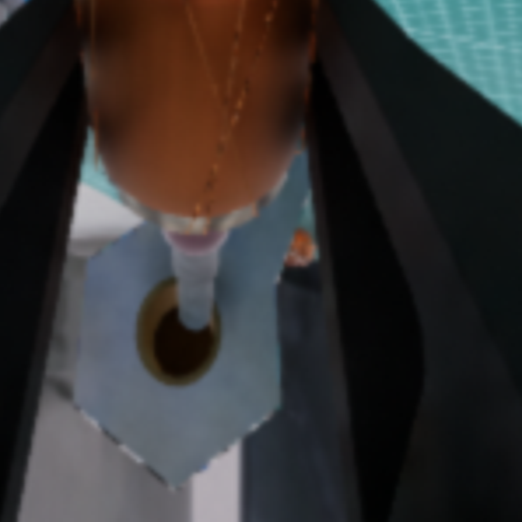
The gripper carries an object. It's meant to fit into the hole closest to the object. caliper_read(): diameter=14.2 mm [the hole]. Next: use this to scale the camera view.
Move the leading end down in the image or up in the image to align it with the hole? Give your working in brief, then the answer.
Leading end at [195, 313], hole at [178, 329]
Gap along the axis ≈ 5.9 mm
Pushed straight in, it lands at [195, 316]
Its miss has a component of 13.2 px up in the image
Scale that way ≈ 6.45 px/mm
Offset = 13.2 / 6.45 = 2.0 mm
Answer: Down

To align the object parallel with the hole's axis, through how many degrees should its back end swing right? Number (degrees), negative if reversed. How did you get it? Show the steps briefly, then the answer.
Leading end at [195, 313]
50 mm back along its center line: [196, 150]
If it were straight, that would be at [190, 279]
The difference has a component of 5.1 px right
At about 6.63 px/mm, that's 5.1 / 6.63 = 0.8 mm
Its back end leans asin(0.8 / 50) = 1° that way, so its leading end points left
Answer: -1

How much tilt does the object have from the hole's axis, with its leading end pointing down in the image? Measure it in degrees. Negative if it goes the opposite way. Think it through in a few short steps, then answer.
Leading end at [195, 313]
50 mm back along its center line: [196, 150]
If it were straight, that would be at [190, 279]
The difference has a component of 132.0 px up in the image
At about 7.76 px/mm, that's 132.0 / 7.76 = 17.0 mm
Its back end leans asin(17.0 / 50) = 20° that way, so its leading end points down in the image
Answer: 20

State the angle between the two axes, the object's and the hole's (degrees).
20
